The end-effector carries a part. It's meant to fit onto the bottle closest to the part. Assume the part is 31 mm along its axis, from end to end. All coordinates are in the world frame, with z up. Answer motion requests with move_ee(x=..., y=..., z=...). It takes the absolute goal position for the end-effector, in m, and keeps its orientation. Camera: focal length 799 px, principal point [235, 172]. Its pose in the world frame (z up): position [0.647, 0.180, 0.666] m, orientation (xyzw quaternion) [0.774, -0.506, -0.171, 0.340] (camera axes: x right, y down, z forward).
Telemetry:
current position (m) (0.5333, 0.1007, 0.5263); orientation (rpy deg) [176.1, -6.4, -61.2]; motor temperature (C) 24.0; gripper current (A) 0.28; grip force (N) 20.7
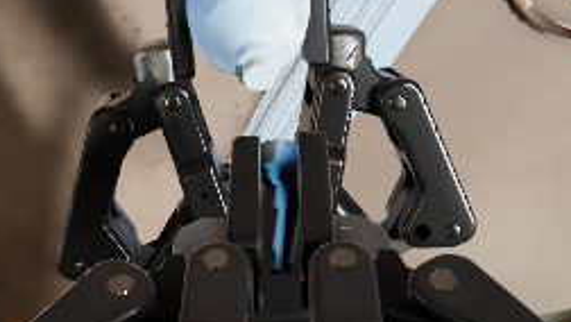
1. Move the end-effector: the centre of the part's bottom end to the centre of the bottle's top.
move_ee(x=0.5323, y=0.1020, z=0.4954)

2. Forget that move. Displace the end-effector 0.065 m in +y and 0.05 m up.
move_ee(x=0.5333, y=0.1657, z=0.5763)
